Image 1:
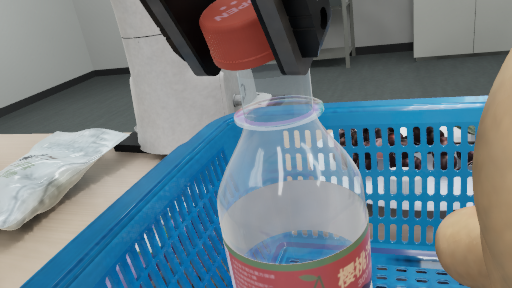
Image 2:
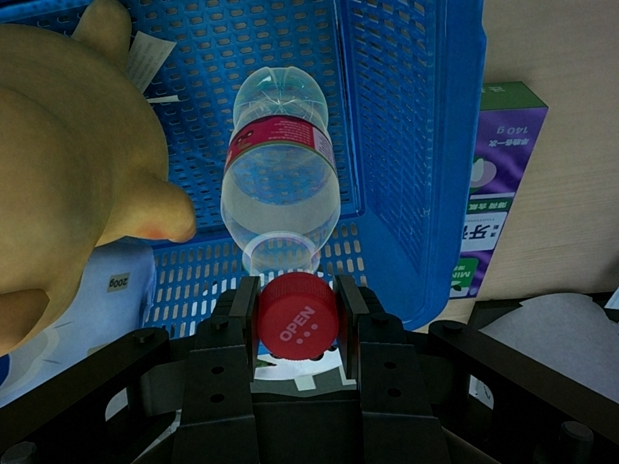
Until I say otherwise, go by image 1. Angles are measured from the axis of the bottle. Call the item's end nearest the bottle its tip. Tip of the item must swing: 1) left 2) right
1
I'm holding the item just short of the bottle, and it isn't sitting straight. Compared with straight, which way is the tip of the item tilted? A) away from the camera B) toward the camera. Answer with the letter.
A
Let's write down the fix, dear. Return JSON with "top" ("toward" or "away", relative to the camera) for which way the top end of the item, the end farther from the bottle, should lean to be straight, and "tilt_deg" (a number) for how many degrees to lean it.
{"top": "away", "tilt_deg": 18}
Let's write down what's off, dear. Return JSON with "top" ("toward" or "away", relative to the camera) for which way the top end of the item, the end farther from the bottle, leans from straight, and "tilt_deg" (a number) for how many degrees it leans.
{"top": "toward", "tilt_deg": 18}
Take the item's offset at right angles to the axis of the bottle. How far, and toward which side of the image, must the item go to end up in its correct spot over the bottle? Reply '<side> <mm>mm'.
right 5mm
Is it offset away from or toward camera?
Away
